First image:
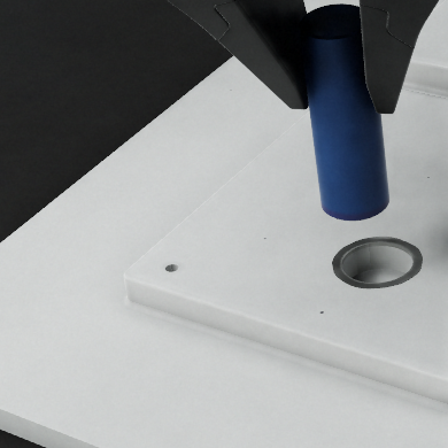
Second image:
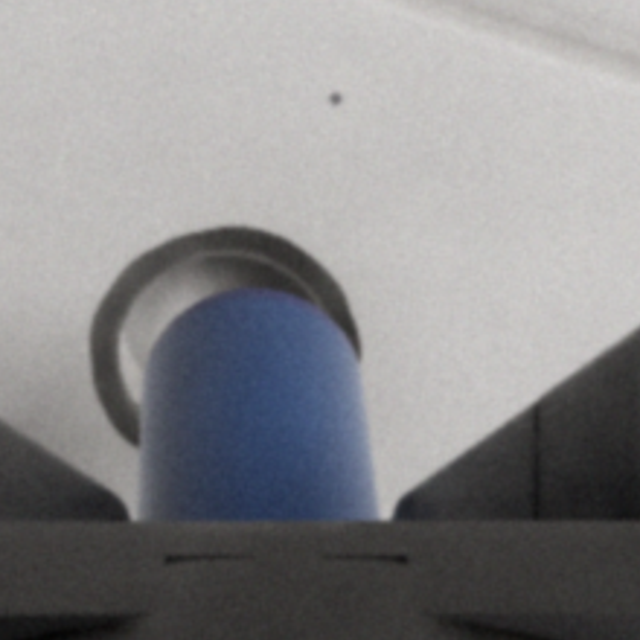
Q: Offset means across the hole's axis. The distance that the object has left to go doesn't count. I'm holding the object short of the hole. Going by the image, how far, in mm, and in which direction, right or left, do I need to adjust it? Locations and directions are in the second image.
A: 2.1 mm, left

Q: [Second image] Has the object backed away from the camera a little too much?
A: No
